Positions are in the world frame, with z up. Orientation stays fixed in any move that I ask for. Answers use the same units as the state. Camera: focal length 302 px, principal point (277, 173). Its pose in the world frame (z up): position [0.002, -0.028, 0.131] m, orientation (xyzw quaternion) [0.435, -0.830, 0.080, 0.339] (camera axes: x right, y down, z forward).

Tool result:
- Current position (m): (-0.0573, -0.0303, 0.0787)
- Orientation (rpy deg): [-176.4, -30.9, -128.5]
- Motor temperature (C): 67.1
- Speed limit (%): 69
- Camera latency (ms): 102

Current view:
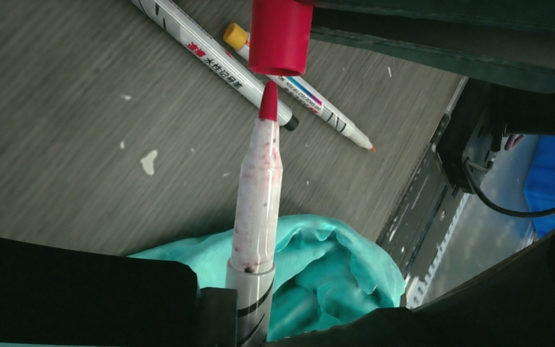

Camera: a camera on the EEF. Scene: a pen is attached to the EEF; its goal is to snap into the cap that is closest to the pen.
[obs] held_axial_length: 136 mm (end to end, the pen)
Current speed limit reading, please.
69%
